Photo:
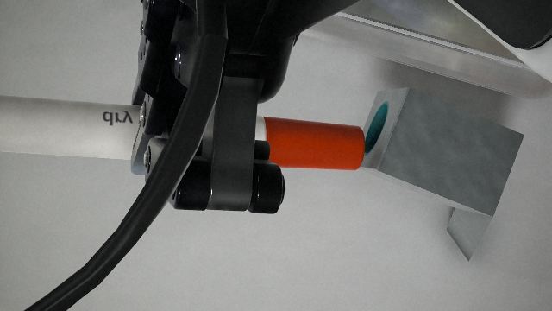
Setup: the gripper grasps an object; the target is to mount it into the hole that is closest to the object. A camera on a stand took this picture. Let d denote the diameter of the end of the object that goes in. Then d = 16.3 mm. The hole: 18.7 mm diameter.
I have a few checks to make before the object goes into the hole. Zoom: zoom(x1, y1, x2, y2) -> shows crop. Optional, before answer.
zoom(250, 80, 410, 240)
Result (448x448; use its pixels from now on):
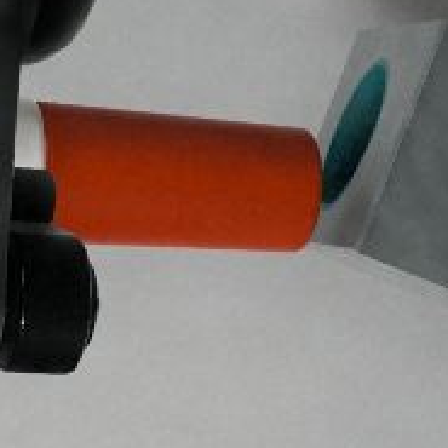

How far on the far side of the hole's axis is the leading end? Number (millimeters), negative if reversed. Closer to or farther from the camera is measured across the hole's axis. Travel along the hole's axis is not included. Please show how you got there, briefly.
Leading end at (302, 190), hole at (352, 134)
Gap along the axis ≈ 5.3 mm
Pushed straight in, it lands at (341, 206)
Its miss has a component of 17.1 px towards the camera
Scale that way ≈ 1.91 px/mm
Offset = 17.1 / 1.91 = 9.0 mm
Answer: -9.0

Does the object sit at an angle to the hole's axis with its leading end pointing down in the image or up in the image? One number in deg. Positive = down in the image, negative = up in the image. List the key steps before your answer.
Leading end at (302, 190)
20 mm back along its center line: (146, 179)
If it were straight, that would be at (152, 130)
The difference has a component of 47.6 px down in the image
At about 8.28 px/mm, that's 47.6 / 8.28 = 5.7 mm
Its rear end leans asin(5.7 / 20) = 17° that way, so its leading end points up in the image
Answer: -17

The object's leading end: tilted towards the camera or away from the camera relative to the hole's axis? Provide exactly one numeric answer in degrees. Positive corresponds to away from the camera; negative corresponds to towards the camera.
8

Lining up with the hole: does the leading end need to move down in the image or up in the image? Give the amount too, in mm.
8.7 mm up

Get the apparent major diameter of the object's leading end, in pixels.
126

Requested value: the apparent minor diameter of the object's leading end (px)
44

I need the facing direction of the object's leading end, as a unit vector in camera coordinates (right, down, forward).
[0.96, 0.06, 0.28]

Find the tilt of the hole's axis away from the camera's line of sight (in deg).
77

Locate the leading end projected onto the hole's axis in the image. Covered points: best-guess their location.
(314, 119)
